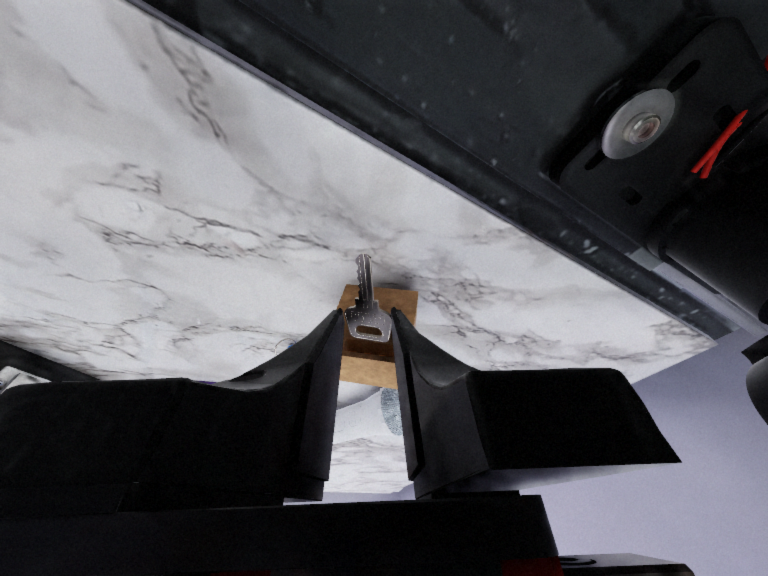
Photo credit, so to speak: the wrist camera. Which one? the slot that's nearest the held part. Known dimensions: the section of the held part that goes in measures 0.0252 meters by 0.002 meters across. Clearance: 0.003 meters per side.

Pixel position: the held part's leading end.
(369, 339)
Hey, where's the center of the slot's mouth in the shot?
(370, 348)
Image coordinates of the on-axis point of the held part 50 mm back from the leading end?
(362, 256)
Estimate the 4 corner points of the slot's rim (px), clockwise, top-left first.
(346, 338), (399, 345), (397, 357), (342, 350)
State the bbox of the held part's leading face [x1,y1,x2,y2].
[351, 335, 388, 343]
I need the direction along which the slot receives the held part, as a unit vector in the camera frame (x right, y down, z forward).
[0.03, 0.72, 0.70]
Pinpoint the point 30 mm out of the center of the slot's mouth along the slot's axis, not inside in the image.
(366, 313)
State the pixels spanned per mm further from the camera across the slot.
1.5
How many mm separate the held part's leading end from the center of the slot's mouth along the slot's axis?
7.8 mm
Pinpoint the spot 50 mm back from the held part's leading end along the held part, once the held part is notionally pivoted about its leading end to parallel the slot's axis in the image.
(362, 269)
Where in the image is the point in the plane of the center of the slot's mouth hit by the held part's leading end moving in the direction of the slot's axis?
(370, 347)
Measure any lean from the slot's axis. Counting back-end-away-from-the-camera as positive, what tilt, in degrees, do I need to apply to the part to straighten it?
-12 degrees
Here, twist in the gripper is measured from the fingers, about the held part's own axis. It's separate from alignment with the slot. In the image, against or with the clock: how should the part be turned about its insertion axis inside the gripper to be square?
against the clock
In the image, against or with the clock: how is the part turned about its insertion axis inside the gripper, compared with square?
with the clock
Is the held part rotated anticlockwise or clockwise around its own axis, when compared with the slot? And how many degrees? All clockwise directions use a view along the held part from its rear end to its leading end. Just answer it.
clockwise, 5°
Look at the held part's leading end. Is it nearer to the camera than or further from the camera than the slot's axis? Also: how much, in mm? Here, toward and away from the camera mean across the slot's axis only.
further, 0.5 mm
